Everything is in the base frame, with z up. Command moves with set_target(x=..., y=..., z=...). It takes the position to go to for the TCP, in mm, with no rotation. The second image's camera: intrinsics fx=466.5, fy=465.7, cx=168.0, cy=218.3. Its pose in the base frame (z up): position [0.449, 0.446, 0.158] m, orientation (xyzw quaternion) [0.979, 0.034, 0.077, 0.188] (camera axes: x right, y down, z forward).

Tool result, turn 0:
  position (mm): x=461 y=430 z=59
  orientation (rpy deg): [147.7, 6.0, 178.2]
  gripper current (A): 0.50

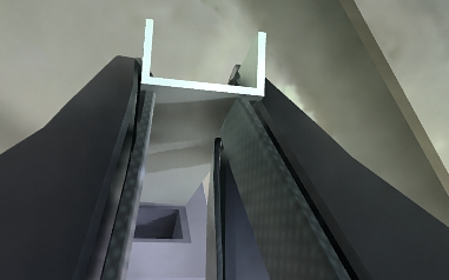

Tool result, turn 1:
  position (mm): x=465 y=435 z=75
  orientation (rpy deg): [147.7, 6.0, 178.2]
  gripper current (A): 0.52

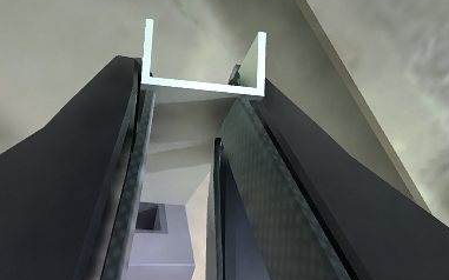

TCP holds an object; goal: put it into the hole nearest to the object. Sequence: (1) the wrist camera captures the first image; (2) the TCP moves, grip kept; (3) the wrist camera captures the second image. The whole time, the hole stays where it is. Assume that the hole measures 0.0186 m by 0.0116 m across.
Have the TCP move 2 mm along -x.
set_target(x=463, y=435, z=75)
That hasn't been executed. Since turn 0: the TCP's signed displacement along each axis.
x=4 y=5 z=16
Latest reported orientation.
[147.7, 6.0, 178.2]
